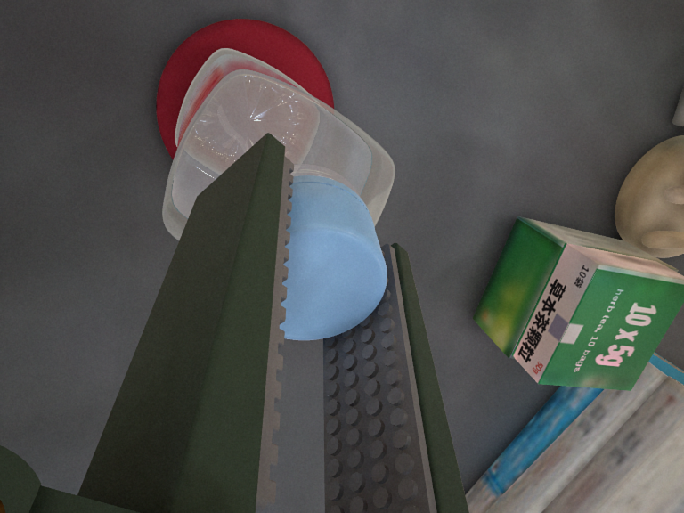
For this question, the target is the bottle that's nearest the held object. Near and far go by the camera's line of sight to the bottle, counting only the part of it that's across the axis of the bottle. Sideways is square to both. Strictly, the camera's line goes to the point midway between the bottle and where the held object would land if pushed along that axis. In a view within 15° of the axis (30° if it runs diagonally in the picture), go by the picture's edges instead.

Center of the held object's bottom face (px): (304,235)
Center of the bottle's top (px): (301,232)
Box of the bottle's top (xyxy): [231, 164, 368, 292]
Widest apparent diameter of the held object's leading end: 138 px
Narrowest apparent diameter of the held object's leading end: 112 px
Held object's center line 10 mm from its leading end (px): (308,262)
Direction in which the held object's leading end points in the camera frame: [-0.15, -0.61, 0.78]
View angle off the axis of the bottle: 25 deg
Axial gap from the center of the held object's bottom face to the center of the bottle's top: 7.3 mm
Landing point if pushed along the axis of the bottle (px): (298,223)
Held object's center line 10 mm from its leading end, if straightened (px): (313,253)
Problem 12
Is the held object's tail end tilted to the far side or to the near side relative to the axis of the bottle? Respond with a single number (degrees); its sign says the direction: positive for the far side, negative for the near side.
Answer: 9
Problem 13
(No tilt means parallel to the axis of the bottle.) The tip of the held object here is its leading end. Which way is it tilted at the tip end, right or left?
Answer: right
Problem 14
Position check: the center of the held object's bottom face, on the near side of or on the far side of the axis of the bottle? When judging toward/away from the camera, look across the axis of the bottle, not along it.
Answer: Near side
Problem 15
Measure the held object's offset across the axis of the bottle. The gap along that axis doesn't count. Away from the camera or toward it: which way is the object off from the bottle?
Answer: toward
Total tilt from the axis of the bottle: 13 deg
